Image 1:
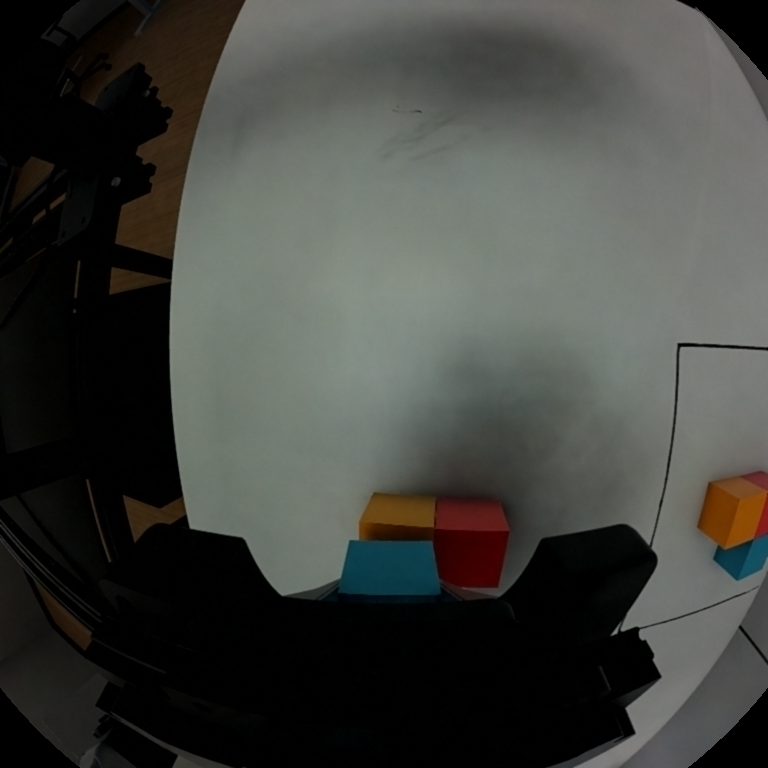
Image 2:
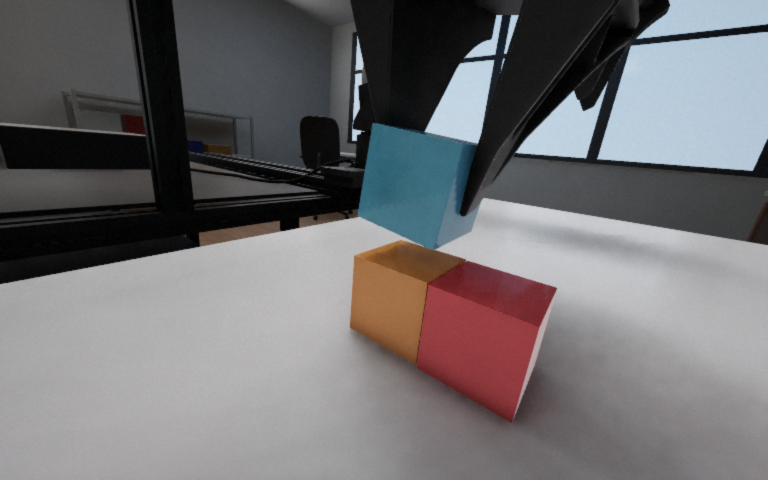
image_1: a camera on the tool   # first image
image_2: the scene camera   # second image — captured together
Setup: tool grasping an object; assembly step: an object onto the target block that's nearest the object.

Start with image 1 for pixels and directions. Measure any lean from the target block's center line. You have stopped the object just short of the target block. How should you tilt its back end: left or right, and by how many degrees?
Left, 8°
